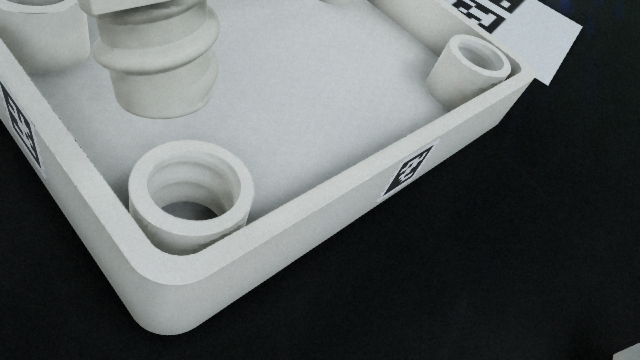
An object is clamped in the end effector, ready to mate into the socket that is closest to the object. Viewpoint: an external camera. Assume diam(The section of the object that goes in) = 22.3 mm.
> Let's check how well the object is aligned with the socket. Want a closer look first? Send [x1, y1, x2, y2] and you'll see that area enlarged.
[10, 0, 320, 310]
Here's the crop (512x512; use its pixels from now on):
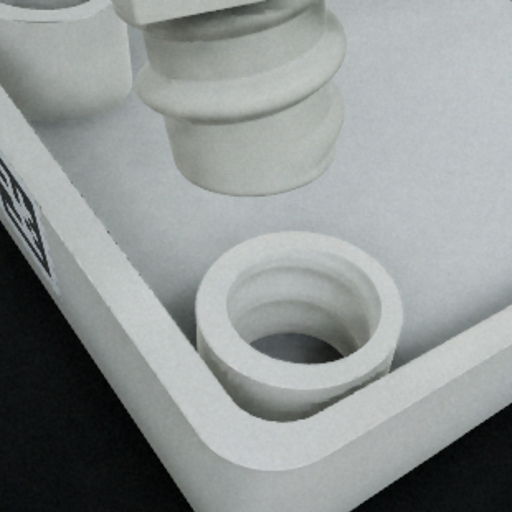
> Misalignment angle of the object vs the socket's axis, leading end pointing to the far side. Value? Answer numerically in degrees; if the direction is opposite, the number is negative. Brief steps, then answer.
Leading end at (258, 156)
10 mm back along its center line: (246, 85)
If it were straight, that would be at (261, 93)
The difference has a component of 7.7 px to the far side
At about 5.05 px/mm, that's 7.7 / 5.05 = 1.5 mm
Its tail end leans asin(1.5 / 10) = 9° that way, so its leading end points to the near side
=> -9
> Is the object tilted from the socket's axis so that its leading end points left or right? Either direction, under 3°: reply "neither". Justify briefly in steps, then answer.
Leading end at (258, 156)
10 mm back along its center line: (246, 85)
If it were straight, that would be at (261, 93)
The difference has a component of 15.6 px left
At about 8.81 px/mm, that's 15.6 / 8.81 = 1.8 mm
Its tail end leans asin(1.8 / 10) = 10° that way, so its leading end points right
=> Right
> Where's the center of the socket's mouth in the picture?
(306, 302)
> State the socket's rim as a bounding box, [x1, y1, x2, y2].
[227, 248, 380, 364]
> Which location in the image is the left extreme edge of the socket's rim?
(227, 296)
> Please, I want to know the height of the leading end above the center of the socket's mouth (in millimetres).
30.5 mm
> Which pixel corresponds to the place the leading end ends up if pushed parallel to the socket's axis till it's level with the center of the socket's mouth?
(252, 301)
